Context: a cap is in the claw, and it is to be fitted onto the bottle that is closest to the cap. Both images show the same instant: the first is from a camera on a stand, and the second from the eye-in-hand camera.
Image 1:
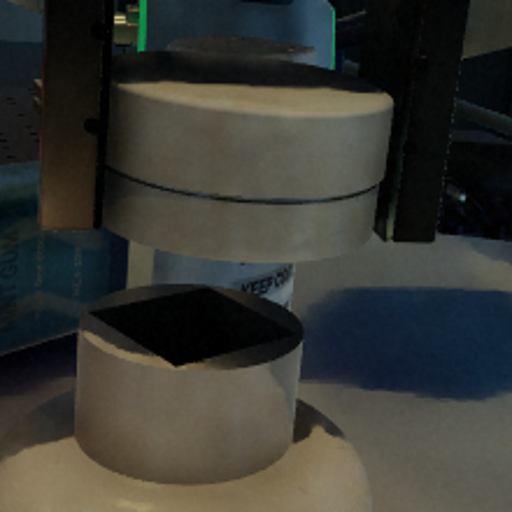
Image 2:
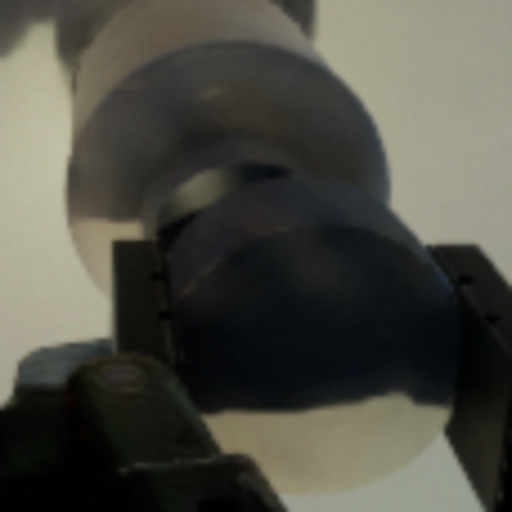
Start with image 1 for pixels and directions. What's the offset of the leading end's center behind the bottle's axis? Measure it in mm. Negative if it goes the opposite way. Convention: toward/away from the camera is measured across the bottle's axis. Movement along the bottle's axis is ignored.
1.0
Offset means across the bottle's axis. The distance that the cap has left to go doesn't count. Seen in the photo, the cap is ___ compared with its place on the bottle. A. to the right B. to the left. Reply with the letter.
A
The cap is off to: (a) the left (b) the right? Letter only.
b
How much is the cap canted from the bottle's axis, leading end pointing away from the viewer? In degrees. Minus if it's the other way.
1
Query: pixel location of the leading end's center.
(235, 213)
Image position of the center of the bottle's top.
(193, 323)
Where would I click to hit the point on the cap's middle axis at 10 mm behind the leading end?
(241, 143)
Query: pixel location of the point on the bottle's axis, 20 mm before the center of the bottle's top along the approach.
(204, 186)
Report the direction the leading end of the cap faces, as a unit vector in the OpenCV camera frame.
[-0.13, 0.94, 0.30]
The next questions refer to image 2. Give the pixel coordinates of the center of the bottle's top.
(245, 256)
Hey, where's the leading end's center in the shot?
(291, 300)
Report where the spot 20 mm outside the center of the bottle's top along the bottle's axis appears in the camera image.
(263, 313)
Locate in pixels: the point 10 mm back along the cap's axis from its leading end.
(303, 333)
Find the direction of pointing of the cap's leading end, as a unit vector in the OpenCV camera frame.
[0.00, -0.33, 0.95]
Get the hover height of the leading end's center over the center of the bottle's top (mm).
16.2
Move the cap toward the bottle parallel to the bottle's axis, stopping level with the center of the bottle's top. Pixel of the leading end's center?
(275, 256)
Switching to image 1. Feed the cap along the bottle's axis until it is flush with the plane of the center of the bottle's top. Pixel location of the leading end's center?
(226, 322)
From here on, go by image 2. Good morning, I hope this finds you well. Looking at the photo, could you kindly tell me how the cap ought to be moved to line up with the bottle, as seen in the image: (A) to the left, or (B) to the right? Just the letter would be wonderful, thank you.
A
